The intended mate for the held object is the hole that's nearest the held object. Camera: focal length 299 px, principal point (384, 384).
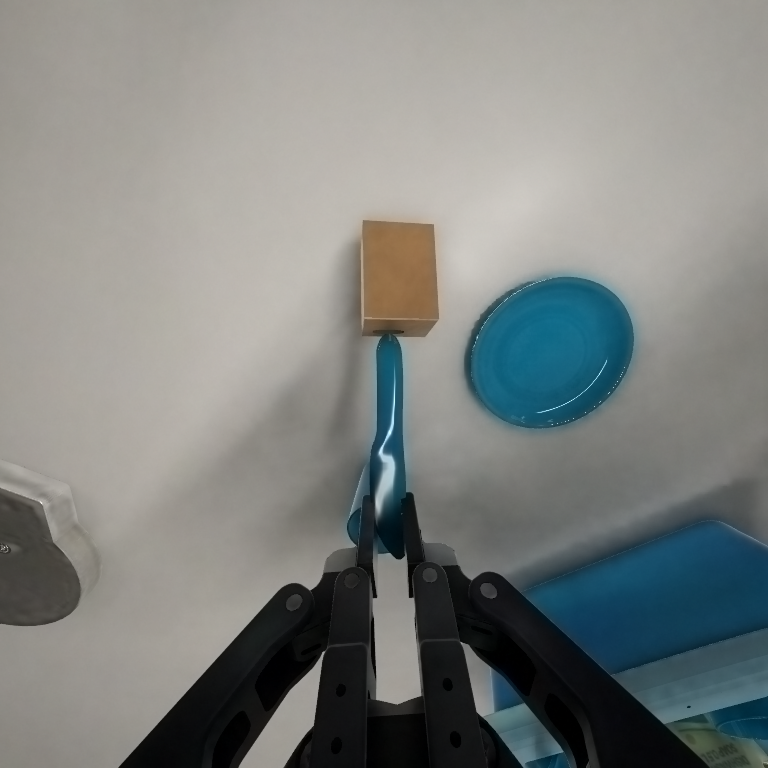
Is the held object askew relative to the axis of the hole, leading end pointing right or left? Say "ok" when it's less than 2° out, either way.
ok

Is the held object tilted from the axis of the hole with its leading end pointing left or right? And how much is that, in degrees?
1° right

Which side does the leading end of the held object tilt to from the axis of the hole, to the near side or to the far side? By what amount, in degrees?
11° to the near side

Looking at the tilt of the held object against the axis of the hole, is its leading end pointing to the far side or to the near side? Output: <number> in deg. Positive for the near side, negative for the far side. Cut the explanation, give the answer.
11
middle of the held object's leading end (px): (388, 334)
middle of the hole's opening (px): (388, 331)
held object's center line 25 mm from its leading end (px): (389, 389)
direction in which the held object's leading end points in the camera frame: [-0.01, -1.00, -0.04]
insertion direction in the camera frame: [-0.02, -0.99, 0.16]

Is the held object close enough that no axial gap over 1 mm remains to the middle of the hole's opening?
yes
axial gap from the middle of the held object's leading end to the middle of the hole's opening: 0.8 mm
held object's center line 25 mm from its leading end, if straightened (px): (390, 388)
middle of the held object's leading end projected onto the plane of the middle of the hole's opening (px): (388, 332)
